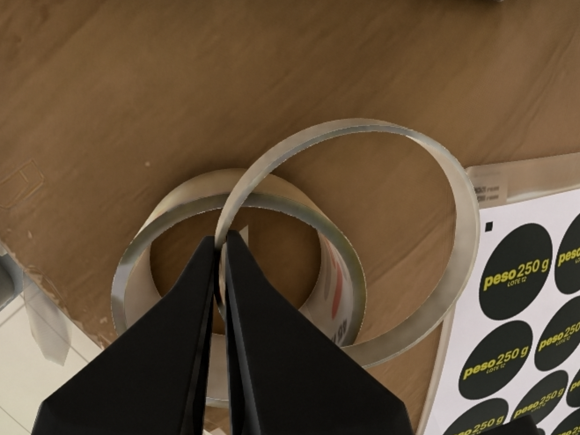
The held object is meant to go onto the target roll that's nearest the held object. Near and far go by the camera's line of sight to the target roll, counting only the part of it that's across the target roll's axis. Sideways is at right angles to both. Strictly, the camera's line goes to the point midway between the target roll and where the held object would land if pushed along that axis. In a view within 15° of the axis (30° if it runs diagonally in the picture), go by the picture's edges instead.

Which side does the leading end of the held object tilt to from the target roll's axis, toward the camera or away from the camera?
toward
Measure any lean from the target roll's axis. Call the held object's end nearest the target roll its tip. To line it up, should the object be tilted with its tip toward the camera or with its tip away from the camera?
Tilt it 5° with its tip away from the camera.
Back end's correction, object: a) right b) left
a
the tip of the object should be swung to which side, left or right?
left
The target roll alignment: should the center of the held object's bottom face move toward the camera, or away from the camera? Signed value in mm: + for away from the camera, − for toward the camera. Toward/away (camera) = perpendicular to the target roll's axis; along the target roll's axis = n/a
+11.3
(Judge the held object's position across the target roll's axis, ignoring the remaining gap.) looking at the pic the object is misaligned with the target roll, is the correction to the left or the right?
to the left
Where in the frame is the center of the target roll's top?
(240, 316)
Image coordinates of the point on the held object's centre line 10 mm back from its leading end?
(357, 265)
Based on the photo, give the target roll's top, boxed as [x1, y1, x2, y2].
[111, 191, 367, 409]
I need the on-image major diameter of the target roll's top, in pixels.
257 px
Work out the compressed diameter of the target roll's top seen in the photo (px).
217 px
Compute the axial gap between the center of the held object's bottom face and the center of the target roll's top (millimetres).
5.5 mm
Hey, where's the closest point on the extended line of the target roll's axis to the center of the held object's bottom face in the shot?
(240, 325)
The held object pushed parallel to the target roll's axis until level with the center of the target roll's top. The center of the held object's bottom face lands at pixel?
(342, 245)
